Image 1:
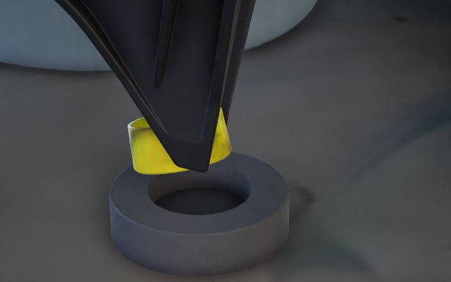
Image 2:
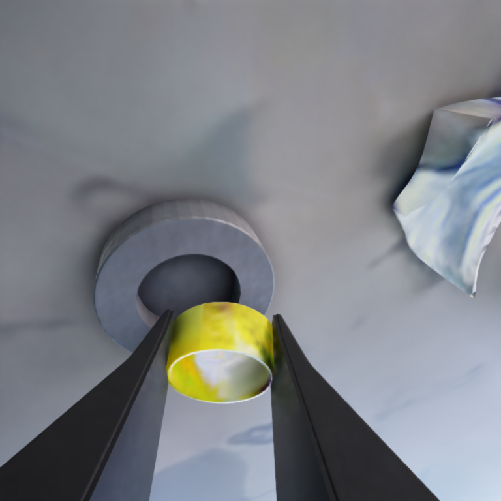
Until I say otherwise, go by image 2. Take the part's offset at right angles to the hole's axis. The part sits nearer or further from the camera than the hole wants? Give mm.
Further, 6.2 mm.
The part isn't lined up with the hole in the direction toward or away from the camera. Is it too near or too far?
Too far
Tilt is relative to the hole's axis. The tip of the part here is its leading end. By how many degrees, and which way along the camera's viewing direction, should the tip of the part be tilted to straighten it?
9° away from the camera
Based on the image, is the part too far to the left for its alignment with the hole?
No
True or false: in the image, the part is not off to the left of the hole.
True
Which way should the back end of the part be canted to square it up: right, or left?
It should be canted right.
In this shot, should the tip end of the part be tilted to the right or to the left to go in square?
It should be tilted to the left.
